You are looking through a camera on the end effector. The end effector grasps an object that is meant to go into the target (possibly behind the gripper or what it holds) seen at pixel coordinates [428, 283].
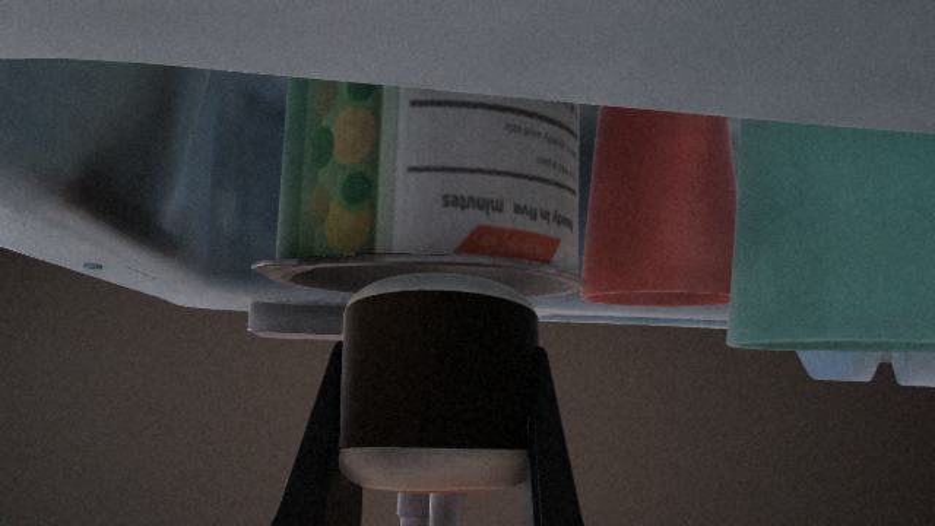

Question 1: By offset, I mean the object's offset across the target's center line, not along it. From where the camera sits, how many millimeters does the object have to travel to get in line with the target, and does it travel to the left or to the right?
2.9 mm, to the left
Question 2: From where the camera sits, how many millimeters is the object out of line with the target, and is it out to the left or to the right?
2.9 mm, to the right
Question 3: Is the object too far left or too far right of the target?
right
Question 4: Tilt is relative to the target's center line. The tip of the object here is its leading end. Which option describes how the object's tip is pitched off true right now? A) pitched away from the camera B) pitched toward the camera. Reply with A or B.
A
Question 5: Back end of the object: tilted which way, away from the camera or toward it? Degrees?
Toward the camera, 10°
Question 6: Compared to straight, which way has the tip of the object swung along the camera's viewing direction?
Away from the camera
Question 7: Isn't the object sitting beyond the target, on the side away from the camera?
No
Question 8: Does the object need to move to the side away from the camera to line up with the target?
Yes
